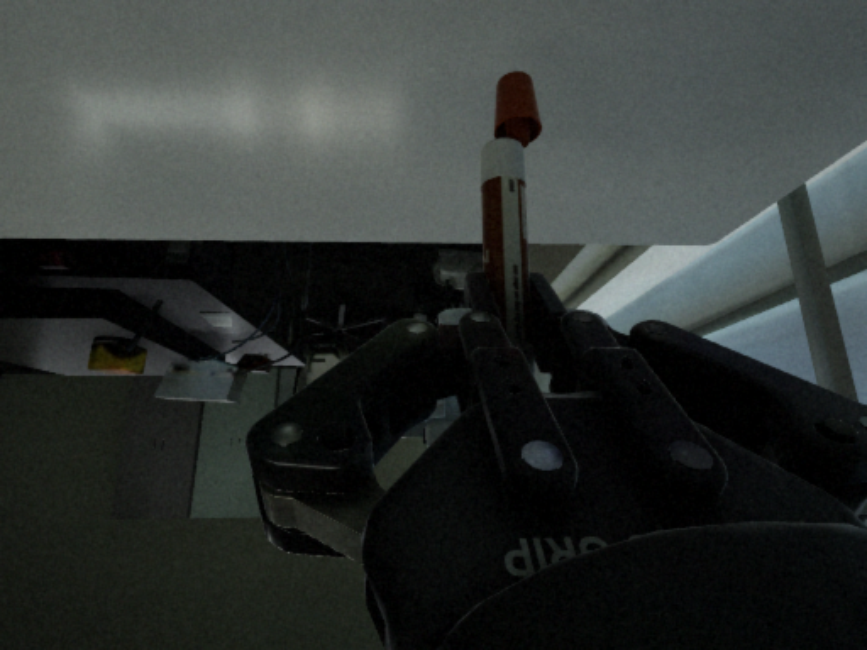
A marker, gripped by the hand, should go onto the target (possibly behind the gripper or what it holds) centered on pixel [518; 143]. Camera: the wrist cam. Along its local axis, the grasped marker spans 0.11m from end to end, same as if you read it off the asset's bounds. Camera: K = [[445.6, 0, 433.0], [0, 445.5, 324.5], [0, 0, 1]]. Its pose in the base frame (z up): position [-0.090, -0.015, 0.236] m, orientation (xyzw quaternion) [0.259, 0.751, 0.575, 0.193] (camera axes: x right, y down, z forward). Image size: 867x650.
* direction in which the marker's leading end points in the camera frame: [0.01, -0.96, 0.26]
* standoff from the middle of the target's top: 2.4 mm
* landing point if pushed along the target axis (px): (501, 146)
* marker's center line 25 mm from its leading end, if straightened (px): (504, 207)
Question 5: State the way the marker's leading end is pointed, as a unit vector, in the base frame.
[-0.01, 0.01, -1.00]
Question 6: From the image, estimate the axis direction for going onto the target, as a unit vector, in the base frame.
[0.00, 0.00, -1.00]
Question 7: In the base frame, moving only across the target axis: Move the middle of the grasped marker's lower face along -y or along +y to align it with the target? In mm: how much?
2.9 mm +y
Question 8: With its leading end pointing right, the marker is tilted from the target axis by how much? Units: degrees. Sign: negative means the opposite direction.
1
